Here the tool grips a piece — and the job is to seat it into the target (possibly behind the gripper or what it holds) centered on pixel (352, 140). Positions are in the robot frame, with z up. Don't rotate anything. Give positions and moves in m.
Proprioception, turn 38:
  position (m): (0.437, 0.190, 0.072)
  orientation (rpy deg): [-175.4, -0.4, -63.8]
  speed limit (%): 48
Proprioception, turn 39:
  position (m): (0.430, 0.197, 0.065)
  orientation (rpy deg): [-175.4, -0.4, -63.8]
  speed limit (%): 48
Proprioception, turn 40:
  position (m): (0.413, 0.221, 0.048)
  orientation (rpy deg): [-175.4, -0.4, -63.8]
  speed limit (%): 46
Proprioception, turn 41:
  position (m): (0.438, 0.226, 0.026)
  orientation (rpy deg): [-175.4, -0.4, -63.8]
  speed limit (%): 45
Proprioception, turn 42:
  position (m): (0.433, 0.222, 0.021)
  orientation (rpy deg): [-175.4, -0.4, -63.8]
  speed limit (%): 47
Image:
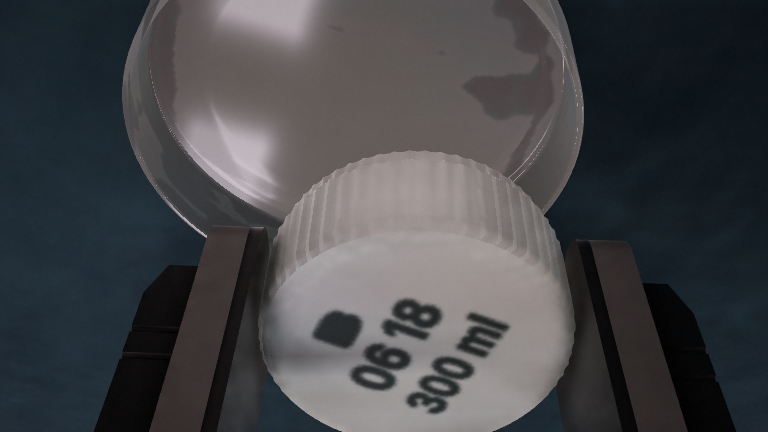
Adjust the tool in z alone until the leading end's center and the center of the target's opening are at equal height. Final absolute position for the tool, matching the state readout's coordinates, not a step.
(0.433, 0.222, 0.016)
